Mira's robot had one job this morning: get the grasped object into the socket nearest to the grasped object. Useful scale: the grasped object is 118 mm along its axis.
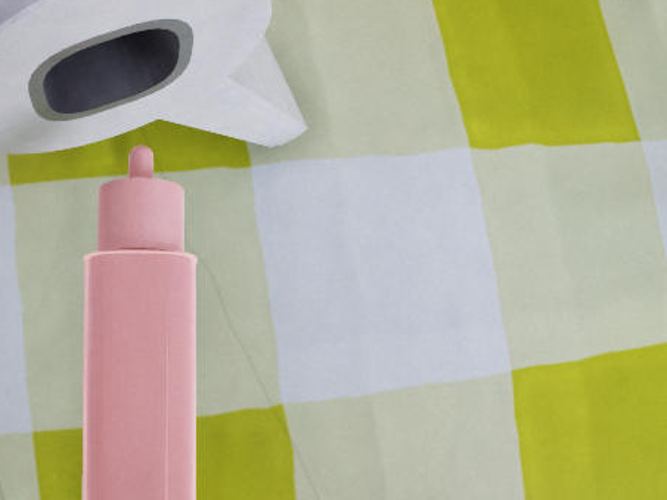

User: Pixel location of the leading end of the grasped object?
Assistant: (141,145)
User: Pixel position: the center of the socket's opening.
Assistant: (112,73)
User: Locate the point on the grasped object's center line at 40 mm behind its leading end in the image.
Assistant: (139,449)
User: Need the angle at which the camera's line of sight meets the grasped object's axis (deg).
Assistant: 69°
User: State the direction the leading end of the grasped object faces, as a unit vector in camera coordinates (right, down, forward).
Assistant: [0.00, -0.98, 0.20]
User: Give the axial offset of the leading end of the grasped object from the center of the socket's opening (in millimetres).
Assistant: 11 mm
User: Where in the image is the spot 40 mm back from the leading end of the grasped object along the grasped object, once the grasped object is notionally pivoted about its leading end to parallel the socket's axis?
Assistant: (250,428)
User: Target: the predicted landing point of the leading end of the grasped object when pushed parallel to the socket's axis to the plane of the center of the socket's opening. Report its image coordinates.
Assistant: (113,76)
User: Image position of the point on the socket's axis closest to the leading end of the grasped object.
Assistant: (140,143)
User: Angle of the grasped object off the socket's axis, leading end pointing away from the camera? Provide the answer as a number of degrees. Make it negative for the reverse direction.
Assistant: 3
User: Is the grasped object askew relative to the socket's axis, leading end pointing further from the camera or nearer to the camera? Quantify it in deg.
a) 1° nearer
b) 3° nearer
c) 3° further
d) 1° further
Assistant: c
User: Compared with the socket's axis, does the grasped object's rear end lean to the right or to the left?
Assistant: Left
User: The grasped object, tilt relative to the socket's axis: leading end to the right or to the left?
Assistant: Right
